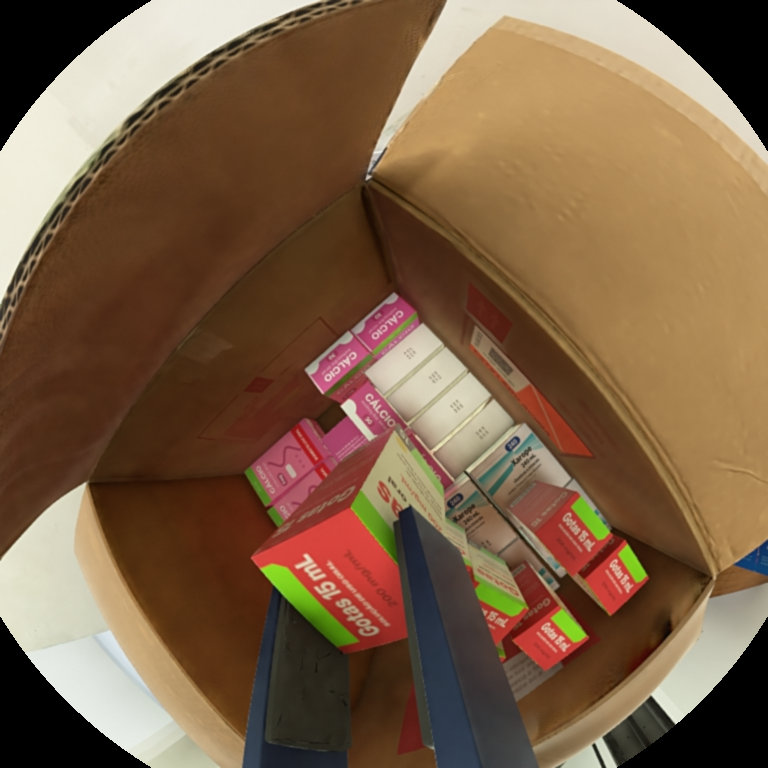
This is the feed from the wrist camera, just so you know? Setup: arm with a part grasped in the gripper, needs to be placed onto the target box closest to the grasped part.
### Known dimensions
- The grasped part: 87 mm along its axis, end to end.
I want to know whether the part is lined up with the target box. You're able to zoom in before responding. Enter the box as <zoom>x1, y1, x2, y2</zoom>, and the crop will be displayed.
<zoom>150, 340, 500, 690</zoom>
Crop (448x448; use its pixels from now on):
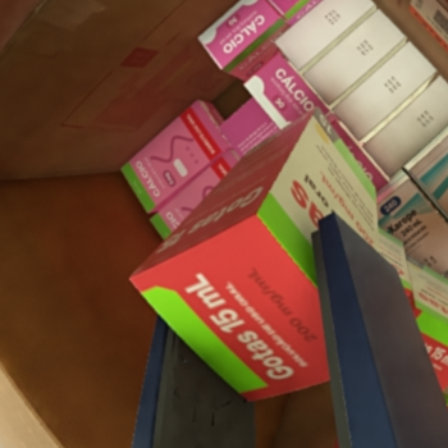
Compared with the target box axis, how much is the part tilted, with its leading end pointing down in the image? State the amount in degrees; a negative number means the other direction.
-17
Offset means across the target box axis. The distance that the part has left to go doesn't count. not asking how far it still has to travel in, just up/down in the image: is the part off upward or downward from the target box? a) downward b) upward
b
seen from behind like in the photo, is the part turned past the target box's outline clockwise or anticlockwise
clockwise
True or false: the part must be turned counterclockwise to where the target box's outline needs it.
True
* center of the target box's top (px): [343, 167]
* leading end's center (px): [311, 170]
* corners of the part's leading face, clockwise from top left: [247, 150], [317, 104], [376, 187], [305, 228]
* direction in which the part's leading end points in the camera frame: [0.15, -0.07, 0.99]
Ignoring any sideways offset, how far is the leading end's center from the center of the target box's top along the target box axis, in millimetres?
Hard to tell when looking along the axis: about 101 to 129 mm. A side view would help.
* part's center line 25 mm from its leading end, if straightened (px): [297, 174]
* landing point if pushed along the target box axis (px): [341, 159]
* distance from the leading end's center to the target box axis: 5.6 mm
